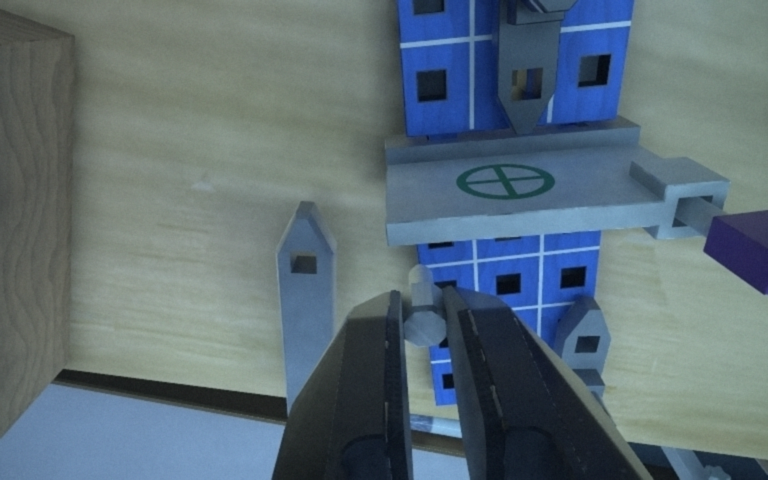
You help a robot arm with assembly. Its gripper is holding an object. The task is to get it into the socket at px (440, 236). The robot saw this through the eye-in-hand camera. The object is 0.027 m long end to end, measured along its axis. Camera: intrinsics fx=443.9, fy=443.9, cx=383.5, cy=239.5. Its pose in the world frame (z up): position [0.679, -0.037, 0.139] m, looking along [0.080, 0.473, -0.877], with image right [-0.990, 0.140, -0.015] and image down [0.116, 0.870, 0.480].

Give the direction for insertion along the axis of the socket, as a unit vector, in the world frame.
[0.00, 0.00, -1.00]

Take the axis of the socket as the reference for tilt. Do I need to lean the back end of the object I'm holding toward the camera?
No.

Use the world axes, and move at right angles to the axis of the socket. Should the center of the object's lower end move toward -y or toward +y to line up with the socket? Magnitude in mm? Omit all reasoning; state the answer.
4 mm +y

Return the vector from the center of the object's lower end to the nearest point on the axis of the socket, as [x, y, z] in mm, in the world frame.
[-7.6, 4.4, 0.0]

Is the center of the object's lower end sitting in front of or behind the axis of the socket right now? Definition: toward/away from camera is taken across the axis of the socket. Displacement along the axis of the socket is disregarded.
in front
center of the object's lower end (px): (420, 270)
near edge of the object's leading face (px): (418, 262)
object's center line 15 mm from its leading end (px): (422, 299)
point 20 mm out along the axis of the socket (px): (446, 269)

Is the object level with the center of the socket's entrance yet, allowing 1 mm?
no
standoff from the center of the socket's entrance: 26 mm
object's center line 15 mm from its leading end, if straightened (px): (423, 303)
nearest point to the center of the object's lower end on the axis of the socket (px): (449, 280)
